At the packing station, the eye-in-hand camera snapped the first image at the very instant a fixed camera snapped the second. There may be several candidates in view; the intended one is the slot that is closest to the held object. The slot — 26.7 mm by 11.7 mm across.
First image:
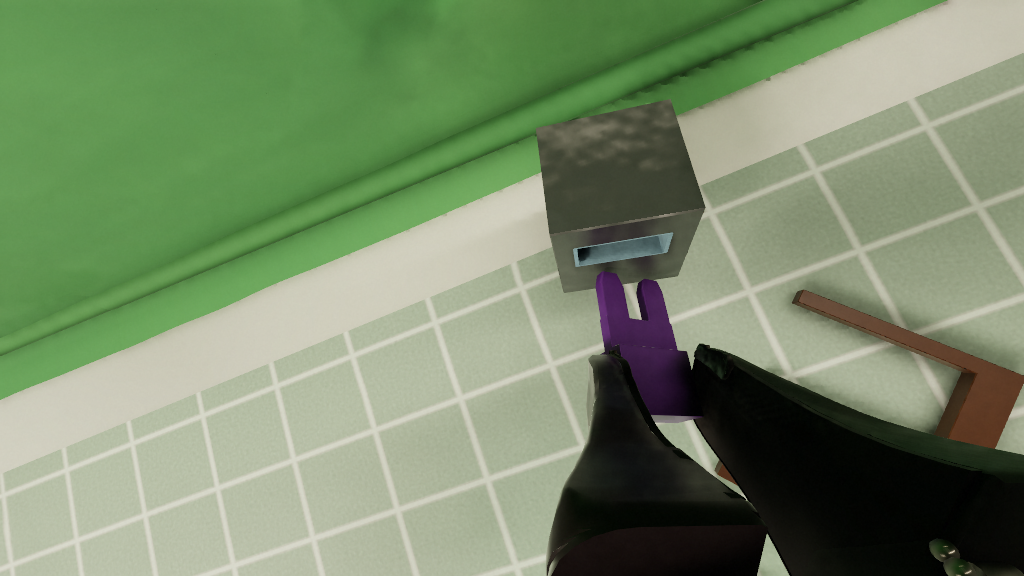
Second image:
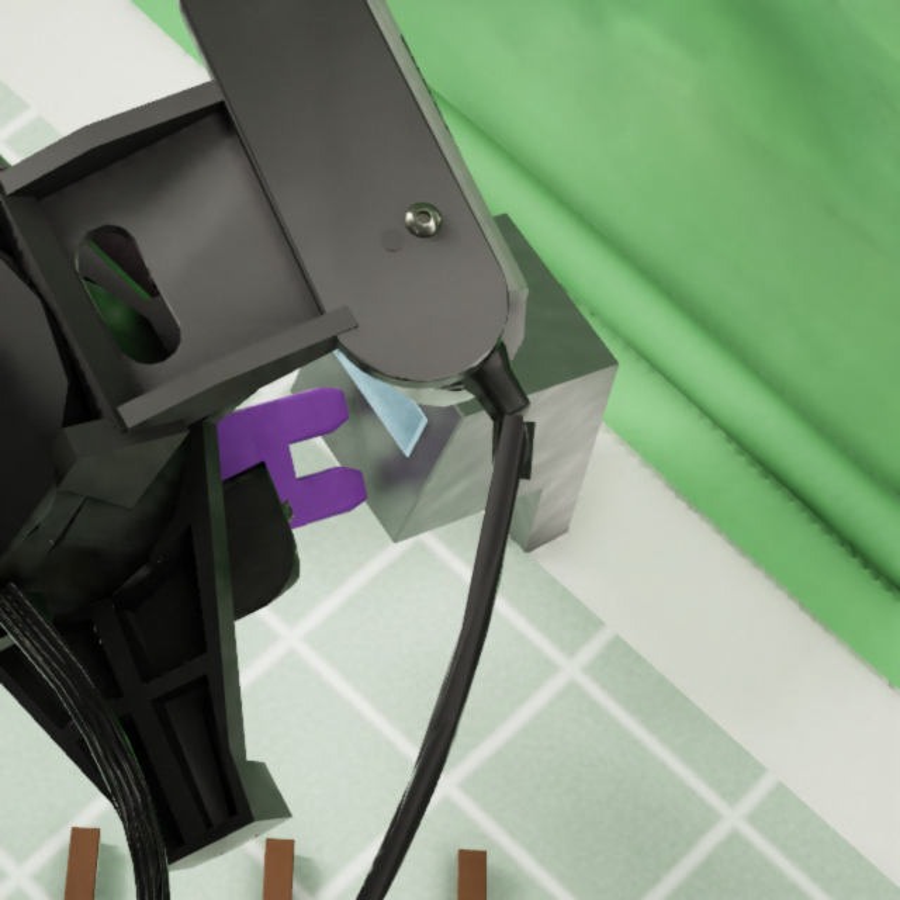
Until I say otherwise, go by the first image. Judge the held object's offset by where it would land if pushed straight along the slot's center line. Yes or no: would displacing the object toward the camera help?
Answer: Yes
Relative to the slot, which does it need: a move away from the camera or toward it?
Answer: toward
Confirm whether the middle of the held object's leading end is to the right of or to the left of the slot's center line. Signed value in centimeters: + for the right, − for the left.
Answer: +0.01
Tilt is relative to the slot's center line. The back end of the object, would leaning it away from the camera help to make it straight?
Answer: Yes
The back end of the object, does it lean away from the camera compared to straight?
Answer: No
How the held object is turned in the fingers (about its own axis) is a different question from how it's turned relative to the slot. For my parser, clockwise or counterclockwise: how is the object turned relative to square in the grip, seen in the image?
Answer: clockwise
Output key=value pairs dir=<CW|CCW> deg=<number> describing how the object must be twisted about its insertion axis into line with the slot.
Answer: dir=CCW deg=35
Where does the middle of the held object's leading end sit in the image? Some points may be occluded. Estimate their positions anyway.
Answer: (627, 277)
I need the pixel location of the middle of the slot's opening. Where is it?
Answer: (621, 250)
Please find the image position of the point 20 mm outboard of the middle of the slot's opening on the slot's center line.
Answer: (634, 311)
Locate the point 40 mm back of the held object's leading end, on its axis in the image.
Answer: (651, 394)
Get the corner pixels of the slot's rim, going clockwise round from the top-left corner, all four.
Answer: (577, 248), (668, 233), (663, 252), (579, 265)
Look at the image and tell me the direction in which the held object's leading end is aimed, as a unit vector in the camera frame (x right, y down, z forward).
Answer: [-0.04, -0.88, 0.46]
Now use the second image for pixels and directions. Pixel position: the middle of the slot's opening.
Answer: (379, 384)
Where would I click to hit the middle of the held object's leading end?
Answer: (352, 444)
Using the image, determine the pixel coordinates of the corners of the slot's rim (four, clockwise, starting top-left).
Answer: (353, 317), (423, 417), (405, 452), (336, 352)
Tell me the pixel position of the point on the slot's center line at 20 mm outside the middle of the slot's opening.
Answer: (298, 411)
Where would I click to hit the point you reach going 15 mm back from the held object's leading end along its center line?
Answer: (293, 461)
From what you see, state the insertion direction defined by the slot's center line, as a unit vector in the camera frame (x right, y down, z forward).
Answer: [0.78, -0.28, 0.56]
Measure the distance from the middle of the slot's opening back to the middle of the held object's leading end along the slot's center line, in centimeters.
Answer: 0.21 cm
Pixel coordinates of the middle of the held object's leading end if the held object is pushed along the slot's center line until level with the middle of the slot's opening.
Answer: (360, 441)
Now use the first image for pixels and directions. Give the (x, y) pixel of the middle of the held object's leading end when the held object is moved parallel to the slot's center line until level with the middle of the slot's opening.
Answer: (626, 272)
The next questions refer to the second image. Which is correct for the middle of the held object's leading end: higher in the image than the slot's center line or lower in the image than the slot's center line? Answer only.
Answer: lower
